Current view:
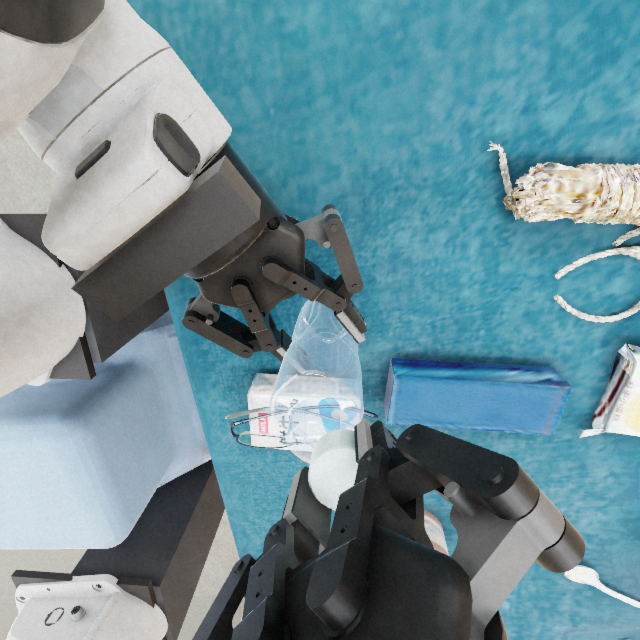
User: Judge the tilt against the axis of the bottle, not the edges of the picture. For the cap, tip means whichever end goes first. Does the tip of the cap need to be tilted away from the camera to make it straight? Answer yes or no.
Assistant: no
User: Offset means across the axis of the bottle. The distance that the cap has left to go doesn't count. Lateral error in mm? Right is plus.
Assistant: 17.4 mm
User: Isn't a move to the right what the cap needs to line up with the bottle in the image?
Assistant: No
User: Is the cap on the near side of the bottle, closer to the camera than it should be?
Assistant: No
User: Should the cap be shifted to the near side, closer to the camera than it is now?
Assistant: Yes
